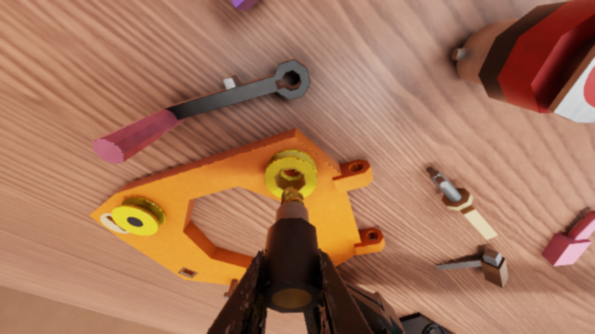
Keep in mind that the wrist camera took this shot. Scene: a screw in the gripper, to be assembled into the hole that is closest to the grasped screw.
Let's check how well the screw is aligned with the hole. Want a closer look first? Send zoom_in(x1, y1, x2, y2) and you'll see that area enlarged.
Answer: zoom_in(220, 130, 380, 290)
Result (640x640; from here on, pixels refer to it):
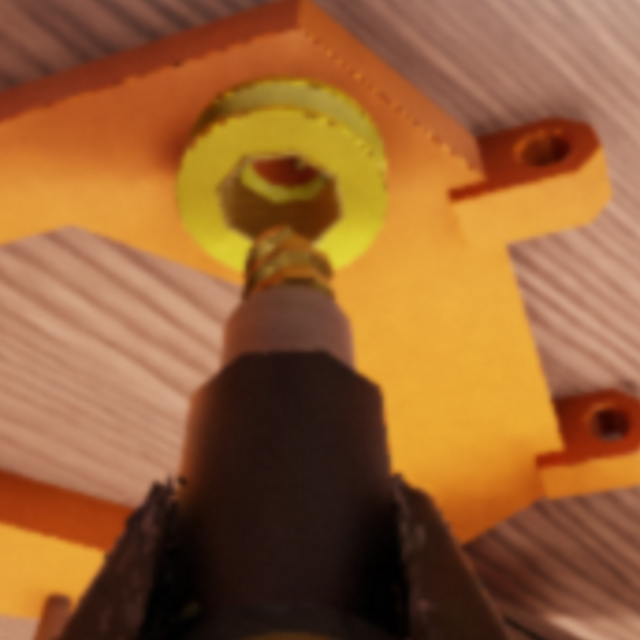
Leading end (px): (288, 254)
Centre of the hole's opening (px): (280, 204)
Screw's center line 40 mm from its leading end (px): (287, 519)
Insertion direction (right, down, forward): [0.04, -0.55, 0.83]
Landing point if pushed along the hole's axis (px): (294, 193)

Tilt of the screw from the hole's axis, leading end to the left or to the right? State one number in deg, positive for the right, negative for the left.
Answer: -3.1

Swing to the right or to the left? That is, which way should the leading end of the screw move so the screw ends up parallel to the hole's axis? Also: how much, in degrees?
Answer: Right, 3.1°

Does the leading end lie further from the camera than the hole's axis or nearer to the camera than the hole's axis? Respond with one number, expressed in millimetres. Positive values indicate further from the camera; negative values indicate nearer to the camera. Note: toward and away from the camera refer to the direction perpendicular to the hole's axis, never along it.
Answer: -2.4

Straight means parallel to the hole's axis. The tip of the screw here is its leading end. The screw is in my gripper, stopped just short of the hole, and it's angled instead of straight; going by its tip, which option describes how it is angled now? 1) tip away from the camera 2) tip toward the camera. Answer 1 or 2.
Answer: 1

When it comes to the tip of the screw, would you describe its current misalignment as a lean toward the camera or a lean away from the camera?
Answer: Away
